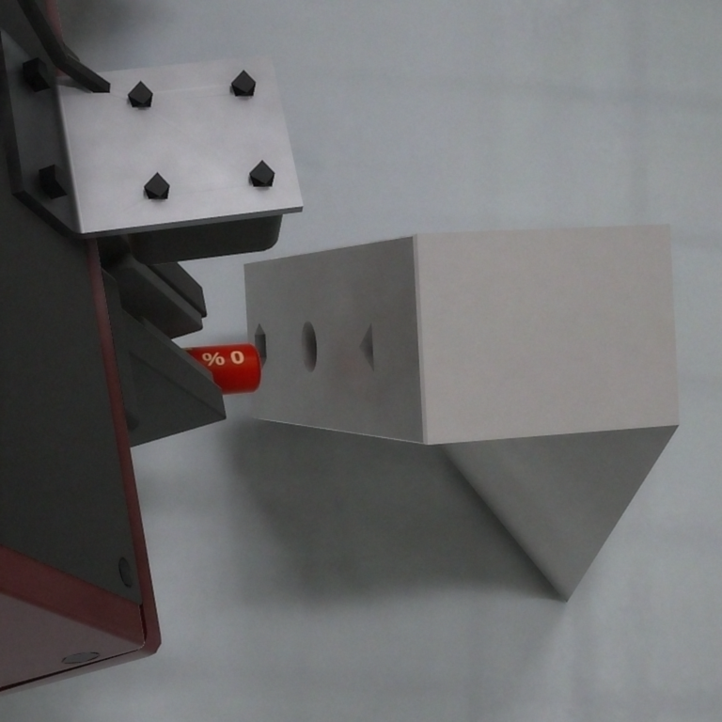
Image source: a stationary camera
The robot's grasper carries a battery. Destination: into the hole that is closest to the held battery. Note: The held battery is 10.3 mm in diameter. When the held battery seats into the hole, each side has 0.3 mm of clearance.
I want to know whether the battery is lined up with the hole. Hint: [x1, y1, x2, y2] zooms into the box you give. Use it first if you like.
[170, 250, 340, 420]
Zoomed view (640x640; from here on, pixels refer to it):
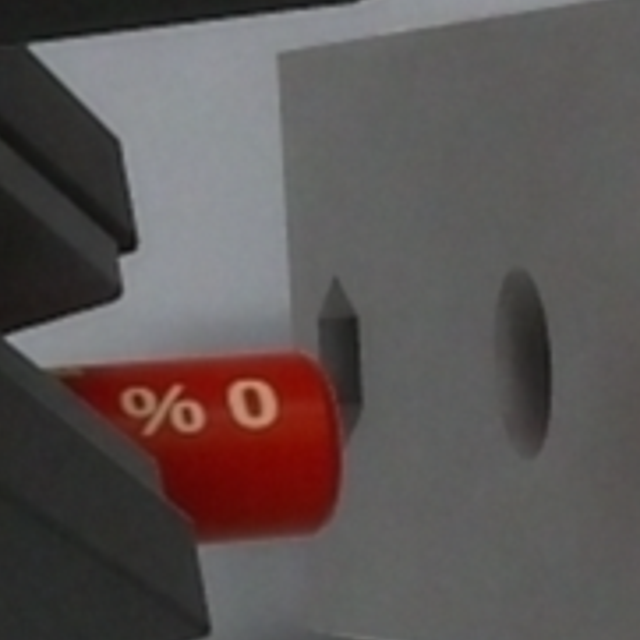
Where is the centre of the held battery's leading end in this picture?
(322, 442)
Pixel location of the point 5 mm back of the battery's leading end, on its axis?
(234, 448)
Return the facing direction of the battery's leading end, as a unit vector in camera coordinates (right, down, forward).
[0.94, -0.07, 0.34]
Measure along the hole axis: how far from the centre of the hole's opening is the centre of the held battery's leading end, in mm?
12 mm
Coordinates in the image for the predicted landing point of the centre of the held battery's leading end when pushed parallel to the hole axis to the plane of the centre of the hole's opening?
(537, 428)
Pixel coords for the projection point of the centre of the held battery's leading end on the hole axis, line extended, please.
(308, 376)
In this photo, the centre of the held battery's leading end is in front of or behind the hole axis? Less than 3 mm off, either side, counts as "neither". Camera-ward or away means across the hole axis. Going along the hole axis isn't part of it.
neither
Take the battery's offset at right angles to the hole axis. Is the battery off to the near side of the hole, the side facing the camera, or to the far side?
near
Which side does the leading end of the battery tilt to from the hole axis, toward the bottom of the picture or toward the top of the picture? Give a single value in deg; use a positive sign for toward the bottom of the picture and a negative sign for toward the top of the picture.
-1
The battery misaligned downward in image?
Yes
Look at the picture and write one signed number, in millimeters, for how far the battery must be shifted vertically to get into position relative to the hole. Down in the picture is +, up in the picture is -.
-4 mm
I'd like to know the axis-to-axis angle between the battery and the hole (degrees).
1
